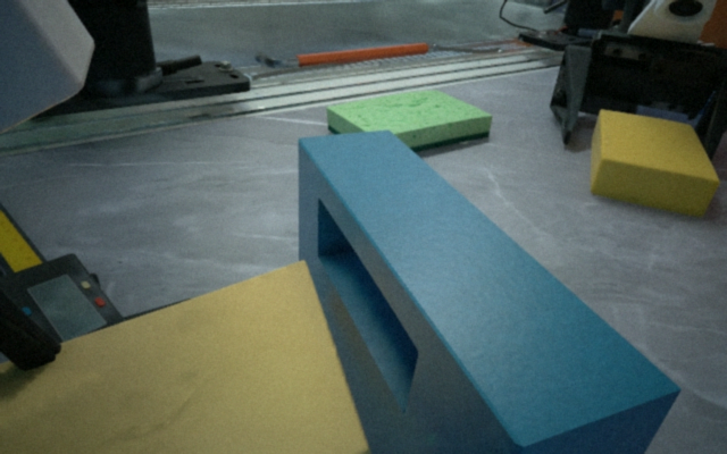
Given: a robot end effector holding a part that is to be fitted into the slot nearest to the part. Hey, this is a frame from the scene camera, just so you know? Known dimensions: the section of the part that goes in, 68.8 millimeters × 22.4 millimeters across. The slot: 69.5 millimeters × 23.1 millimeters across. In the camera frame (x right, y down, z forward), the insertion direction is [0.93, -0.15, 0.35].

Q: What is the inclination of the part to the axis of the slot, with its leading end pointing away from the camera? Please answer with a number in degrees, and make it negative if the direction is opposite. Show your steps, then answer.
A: If it were straight, the part would be seen about 75° from end-on
It's seen about 89° from end-on
Its rear end leans 89 - 75 = 14° away from the camera, so its leading end points towards the camera
Answer: -14

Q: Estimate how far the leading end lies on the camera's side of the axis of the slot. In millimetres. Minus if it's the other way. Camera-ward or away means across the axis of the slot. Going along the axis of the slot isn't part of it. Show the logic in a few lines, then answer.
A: Leading end at (340, 359), slot at (356, 291)
Gap along the axis ≈ 6.8 mm
Pushed straight in, it lands at (363, 353)
Its miss has a component of 6.2 px away from the camera
Scale that way ≈ 1.11 px/mm
Offset = 6.2 / 1.11 = 5.6 mm
Answer: -5.6

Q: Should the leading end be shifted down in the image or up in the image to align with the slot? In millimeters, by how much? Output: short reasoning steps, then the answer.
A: Leading end at (340, 359), slot at (356, 291)
Gap along the axis ≈ 6.8 mm
Pushed straight in, it lands at (363, 353)
Its miss has a component of 62.7 px down in the image
Scale that way ≈ 3.68 px/mm
Offset = 62.7 / 3.68 = 17.0 mm
Answer: up, 17.0 mm

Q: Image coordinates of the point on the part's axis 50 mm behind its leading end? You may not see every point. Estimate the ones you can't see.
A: (158, 426)

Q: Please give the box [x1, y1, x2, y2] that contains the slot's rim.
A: [317, 195, 418, 419]

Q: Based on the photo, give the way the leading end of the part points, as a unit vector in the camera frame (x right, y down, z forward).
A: [0.94, -0.31, 0.13]

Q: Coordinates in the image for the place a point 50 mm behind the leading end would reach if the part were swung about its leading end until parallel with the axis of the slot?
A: (143, 409)

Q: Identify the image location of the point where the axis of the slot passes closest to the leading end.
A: (332, 295)
